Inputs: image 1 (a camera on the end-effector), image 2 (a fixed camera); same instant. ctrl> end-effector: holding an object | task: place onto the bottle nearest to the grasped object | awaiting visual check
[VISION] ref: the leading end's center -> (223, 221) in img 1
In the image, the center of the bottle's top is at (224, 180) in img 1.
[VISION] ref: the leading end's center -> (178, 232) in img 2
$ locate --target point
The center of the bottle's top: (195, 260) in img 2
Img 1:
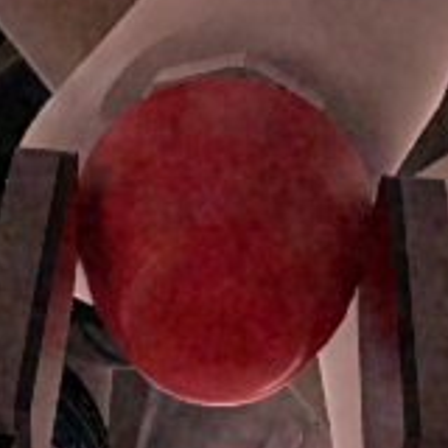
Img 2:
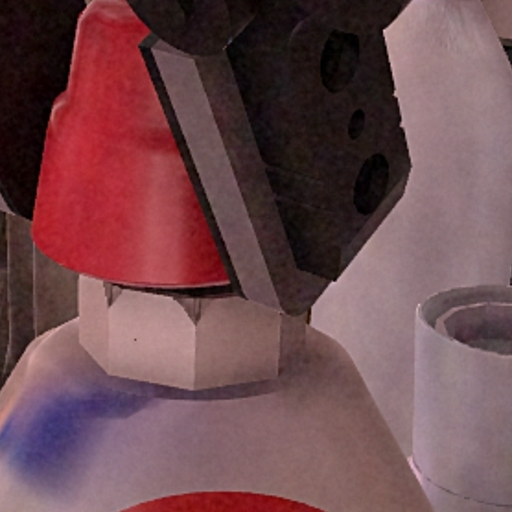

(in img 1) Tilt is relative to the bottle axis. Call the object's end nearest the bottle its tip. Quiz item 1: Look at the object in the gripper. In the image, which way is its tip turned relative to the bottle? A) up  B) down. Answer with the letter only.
A
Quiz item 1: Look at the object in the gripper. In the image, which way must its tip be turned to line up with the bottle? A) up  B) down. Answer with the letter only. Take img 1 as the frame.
B
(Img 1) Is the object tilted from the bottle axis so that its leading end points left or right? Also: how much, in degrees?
0°
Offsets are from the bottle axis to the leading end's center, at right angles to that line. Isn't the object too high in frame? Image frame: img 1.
No
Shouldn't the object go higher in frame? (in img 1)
Yes
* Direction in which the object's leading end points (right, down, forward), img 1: [0.03, -0.31, 0.95]
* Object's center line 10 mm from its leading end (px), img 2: (176, 153)
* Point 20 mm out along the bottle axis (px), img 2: (199, 101)
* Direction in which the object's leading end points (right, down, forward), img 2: [-0.03, 0.89, 0.45]
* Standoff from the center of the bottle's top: 5 mm
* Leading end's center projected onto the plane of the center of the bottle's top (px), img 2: (177, 267)
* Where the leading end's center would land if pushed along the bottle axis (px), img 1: (224, 211)
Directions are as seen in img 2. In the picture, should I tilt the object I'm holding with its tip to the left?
Yes
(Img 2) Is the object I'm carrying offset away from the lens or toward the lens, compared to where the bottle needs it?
It's offset toward the lens.
